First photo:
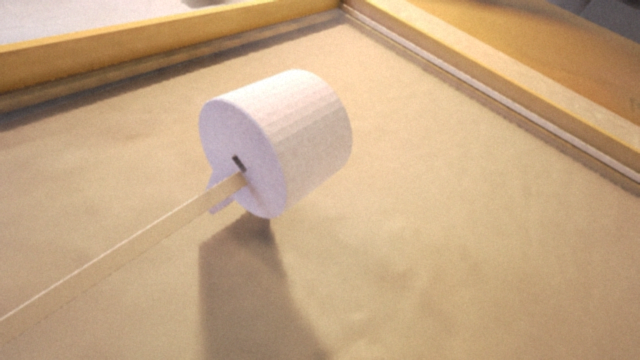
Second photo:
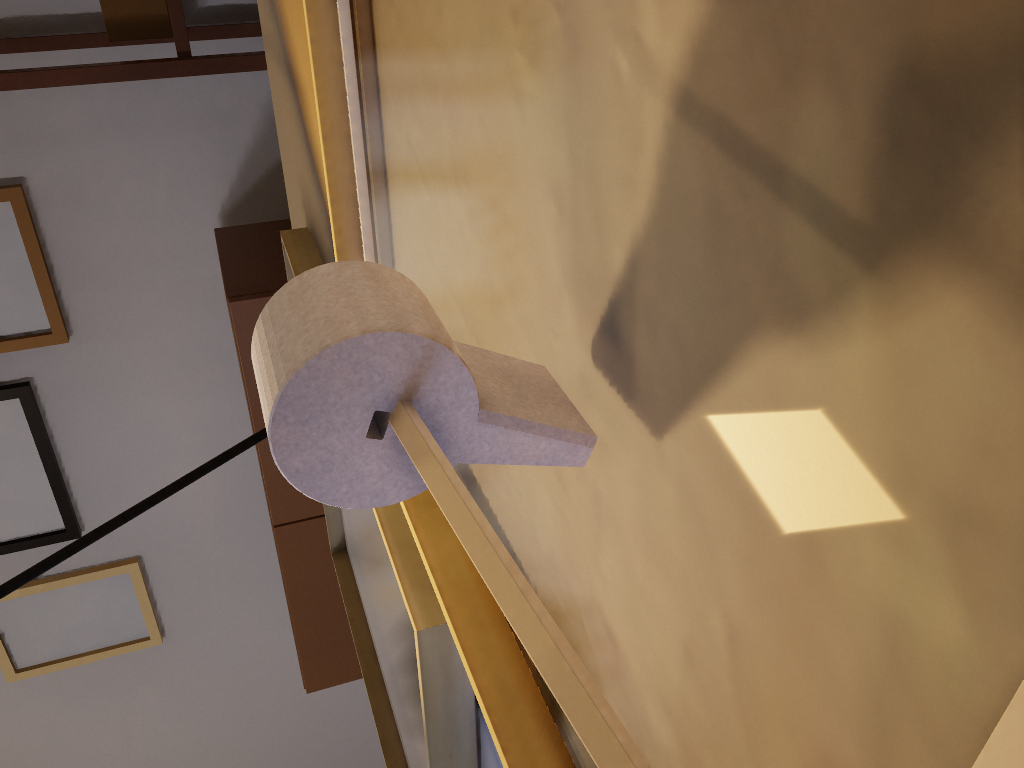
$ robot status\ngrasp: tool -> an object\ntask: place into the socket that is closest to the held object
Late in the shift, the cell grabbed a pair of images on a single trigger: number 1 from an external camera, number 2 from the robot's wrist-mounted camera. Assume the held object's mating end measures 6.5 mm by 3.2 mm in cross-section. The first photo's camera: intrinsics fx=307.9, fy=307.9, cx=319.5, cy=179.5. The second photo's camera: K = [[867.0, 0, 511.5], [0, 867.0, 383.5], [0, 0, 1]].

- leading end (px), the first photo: (242, 177)
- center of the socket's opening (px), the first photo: (239, 163)
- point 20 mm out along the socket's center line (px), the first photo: (189, 191)
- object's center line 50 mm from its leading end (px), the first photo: (100, 272)
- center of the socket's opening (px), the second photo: (378, 425)
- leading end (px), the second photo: (399, 412)
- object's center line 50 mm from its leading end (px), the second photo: (496, 559)
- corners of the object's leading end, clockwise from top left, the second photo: (399, 399), (411, 402), (399, 424), (387, 421)
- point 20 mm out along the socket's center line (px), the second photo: (400, 479)
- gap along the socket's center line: 0 mm
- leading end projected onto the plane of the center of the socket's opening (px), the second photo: (399, 411)
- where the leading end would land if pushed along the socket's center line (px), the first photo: (243, 177)
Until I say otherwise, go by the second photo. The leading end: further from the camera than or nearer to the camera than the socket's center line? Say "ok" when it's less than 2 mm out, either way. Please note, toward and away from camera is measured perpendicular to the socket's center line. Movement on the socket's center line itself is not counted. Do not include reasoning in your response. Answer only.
ok
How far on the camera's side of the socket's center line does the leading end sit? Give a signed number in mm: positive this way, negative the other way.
1
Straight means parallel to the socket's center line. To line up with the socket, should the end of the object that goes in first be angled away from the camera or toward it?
away
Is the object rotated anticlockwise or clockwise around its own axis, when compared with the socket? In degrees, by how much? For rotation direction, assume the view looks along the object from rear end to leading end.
clockwise, 9.9 degrees
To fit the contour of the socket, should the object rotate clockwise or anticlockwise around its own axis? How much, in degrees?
anticlockwise, 9.9 degrees
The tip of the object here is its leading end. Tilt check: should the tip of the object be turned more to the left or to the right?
right
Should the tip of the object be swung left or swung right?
It should be swung right.
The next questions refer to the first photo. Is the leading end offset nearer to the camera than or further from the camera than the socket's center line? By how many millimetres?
further, 3 mm
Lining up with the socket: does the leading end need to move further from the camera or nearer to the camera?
nearer
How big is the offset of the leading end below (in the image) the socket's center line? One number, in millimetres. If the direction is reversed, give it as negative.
5
